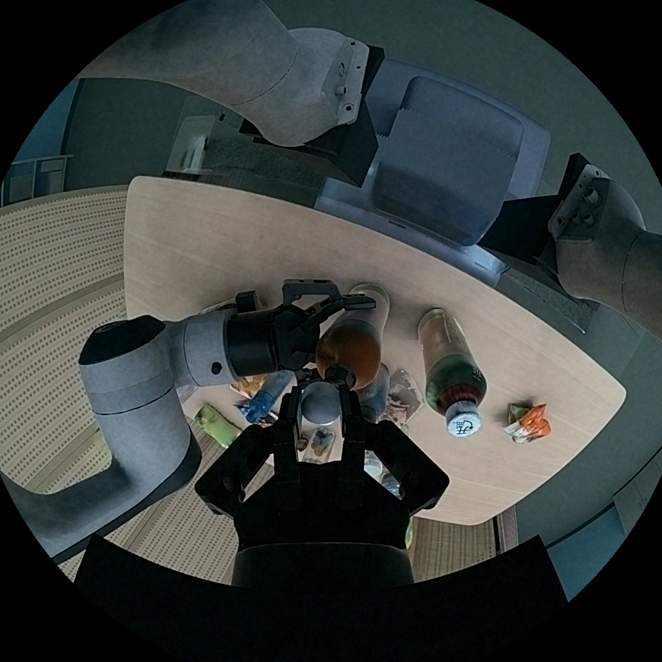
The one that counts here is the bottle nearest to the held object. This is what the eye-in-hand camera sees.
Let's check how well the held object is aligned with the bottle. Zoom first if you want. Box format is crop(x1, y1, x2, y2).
crop(280, 360, 380, 460)
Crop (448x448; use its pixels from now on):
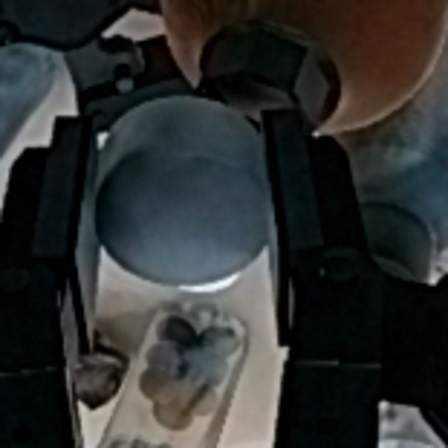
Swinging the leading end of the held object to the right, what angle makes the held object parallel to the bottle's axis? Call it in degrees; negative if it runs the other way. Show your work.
Leading end at (183, 162)
10 mm back along its center line: (183, 198)
If it were straight, that would be at (166, 199)
The difference has a component of 15.7 px to the right
At about 5.95 px/mm, that's 15.7 / 5.95 = 2.6 mm
Its back end leans asin(2.6 / 10) = 15° that way, so its leading end points to the left
Answer: 15
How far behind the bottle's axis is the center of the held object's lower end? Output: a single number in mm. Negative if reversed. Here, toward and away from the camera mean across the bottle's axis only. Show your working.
Leading end at (183, 162), bottle at (248, 124)
Gap along the axis ≈ 11.7 mm
Pushed straight on, it lands at (201, 122)
Its miss has a component of 17.4 px away from the viewer
Scale that way ≈ 4.14 px/mm
Offset = 17.4 / 4.14 = 4.2 mm
Answer: 4.2
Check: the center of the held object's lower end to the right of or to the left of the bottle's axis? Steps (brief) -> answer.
Leading end at (183, 162), bottle at (248, 124)
Gap along the axis ≈ 11.7 mm
Pushed straight on, it lands at (201, 122)
Its miss has a component of 43.8 px to the left
Scale that way ≈ 5.49 px/mm
Offset = 43.8 / 5.49 = 8.0 mm
Answer: Left
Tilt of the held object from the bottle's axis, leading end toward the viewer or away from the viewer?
Away
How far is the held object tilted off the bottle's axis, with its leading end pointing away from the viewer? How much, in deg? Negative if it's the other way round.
8
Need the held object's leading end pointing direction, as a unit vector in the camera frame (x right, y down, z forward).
[-0.04, -0.39, 0.92]
